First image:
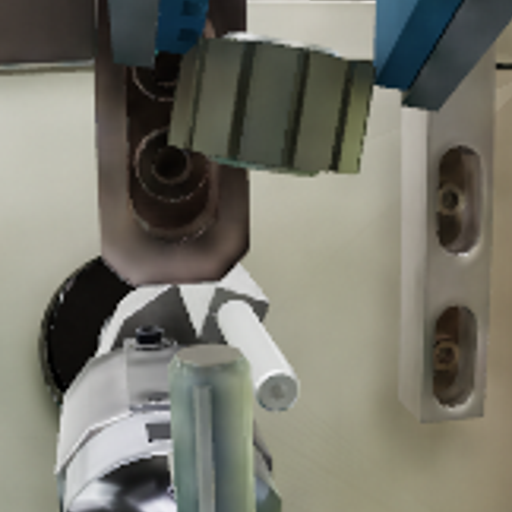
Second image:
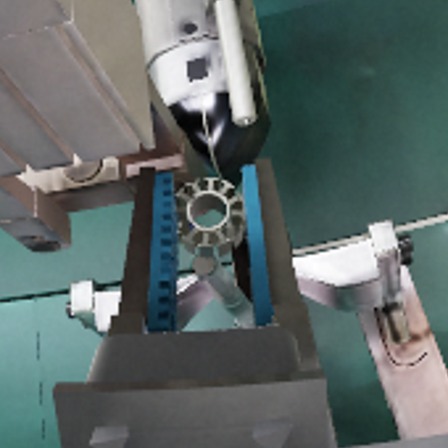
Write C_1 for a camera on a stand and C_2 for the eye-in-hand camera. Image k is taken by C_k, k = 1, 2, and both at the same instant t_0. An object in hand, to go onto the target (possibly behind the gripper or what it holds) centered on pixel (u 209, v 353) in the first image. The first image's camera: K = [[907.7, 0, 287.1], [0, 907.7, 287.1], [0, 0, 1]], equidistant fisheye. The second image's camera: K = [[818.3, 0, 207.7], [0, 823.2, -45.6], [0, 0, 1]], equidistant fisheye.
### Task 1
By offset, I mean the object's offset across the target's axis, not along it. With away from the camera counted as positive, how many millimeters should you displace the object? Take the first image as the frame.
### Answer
-5.2 mm
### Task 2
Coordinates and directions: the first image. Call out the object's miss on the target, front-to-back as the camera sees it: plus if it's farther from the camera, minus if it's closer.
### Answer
+5.2 mm
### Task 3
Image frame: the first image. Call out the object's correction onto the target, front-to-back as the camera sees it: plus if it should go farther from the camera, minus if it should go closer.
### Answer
-5.2 mm
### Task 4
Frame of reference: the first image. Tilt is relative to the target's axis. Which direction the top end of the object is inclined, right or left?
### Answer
It is inclined to the right.
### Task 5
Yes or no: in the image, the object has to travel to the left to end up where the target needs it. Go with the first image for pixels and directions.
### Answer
Yes
